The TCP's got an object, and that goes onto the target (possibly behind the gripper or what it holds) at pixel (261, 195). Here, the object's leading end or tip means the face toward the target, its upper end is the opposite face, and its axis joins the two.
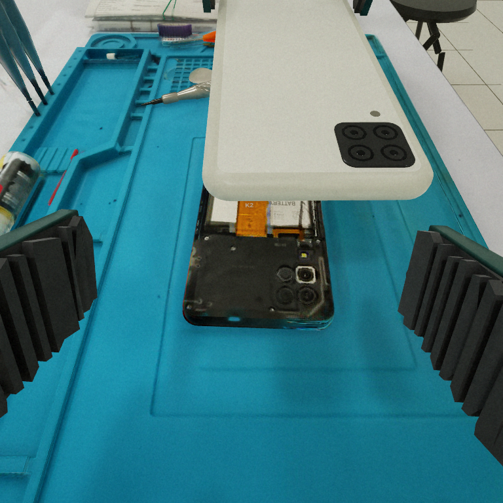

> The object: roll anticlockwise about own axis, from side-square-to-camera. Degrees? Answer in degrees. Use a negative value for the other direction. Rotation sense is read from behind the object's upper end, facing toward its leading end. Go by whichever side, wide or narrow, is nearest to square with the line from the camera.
9
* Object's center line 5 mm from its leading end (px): (296, 63)
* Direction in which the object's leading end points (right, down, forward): [-0.01, 0.57, 0.82]
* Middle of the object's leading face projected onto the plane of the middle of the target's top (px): (282, 177)
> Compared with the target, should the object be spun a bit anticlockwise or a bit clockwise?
clockwise
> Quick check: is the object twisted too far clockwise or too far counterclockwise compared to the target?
counterclockwise
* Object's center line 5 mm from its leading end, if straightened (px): (296, 63)
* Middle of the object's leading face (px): (294, 74)
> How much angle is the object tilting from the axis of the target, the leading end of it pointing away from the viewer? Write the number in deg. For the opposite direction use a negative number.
0
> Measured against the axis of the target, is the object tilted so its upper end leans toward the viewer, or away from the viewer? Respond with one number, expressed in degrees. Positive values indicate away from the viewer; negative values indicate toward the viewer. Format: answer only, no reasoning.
0
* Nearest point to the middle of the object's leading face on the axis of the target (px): (266, 92)
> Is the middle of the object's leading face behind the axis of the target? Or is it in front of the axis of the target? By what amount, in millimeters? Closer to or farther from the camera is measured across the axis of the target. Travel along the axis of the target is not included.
Behind, 17.6 mm
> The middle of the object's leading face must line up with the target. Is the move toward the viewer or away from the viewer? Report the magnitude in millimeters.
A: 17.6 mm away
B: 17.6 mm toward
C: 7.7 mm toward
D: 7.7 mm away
B
